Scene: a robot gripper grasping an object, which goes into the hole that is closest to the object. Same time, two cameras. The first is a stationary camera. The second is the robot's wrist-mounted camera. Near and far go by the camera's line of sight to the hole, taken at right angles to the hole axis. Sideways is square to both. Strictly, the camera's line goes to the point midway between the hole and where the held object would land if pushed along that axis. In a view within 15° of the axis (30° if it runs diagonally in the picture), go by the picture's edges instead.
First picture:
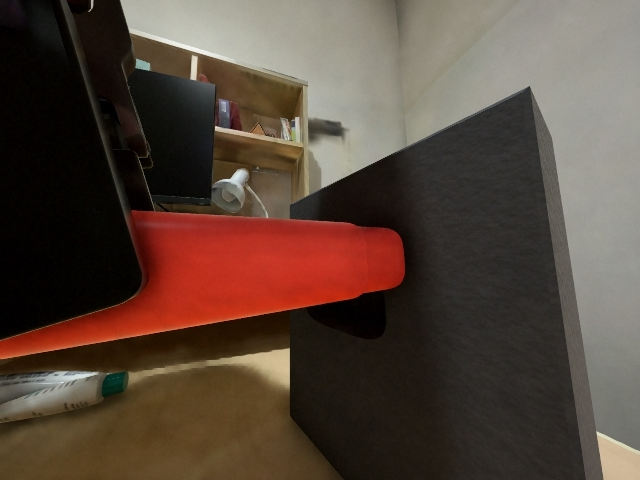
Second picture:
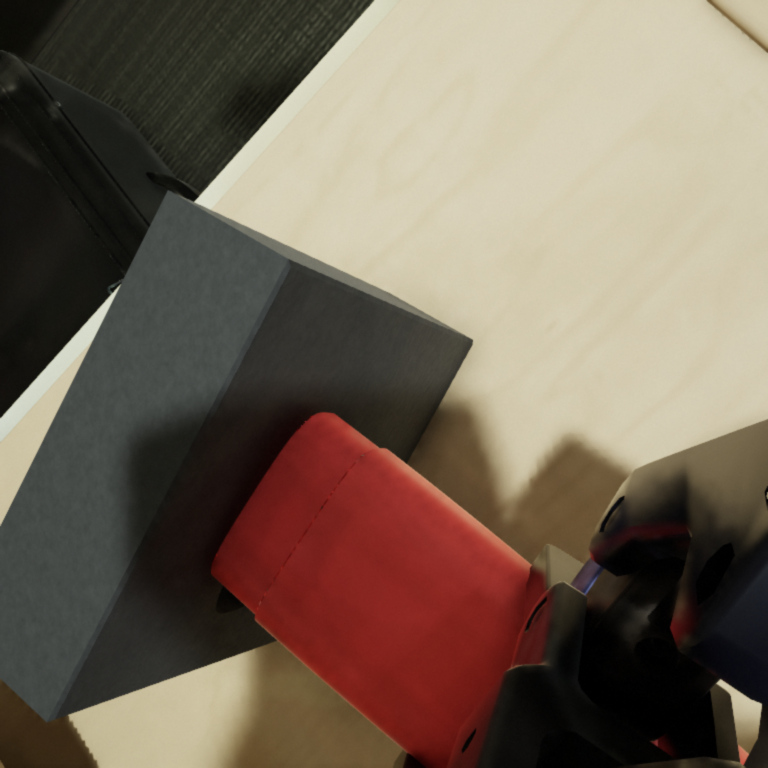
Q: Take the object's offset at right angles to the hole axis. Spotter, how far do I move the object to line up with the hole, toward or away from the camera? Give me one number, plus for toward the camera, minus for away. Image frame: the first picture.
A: -13.3 mm
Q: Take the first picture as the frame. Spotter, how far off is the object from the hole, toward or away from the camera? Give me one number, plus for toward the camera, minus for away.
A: +13.3 mm
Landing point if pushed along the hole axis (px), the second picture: (262, 486)
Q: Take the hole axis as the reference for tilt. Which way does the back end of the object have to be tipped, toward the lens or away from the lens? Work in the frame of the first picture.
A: Toward the lens
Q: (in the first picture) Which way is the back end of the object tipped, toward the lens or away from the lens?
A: Away from the lens
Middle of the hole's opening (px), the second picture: (274, 529)
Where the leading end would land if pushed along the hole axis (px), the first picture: (358, 259)
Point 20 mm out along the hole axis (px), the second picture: (344, 580)
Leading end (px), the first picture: (352, 259)
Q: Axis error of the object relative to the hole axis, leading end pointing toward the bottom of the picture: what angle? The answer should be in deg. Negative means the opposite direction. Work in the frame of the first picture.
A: -1
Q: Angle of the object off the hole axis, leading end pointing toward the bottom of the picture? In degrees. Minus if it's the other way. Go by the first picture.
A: -1
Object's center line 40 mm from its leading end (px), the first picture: (219, 266)
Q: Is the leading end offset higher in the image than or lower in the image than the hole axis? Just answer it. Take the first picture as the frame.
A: Higher
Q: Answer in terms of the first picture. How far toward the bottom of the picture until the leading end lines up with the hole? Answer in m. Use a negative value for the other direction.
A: 0.0141
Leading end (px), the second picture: (272, 492)
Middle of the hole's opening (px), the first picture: (336, 301)
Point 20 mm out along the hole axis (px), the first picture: (289, 309)
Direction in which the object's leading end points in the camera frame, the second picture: [-0.76, -0.57, 0.33]
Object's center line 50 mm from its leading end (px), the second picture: (466, 656)
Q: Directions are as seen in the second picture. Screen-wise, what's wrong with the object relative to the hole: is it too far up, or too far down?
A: It's too far up on the screen.
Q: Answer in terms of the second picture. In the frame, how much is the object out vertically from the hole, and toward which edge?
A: 6.0 mm, toward the top edge
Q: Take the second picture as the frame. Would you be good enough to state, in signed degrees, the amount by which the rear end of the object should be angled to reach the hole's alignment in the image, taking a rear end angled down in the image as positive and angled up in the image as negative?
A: -4°
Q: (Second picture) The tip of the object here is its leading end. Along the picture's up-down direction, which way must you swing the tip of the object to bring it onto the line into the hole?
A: Downward
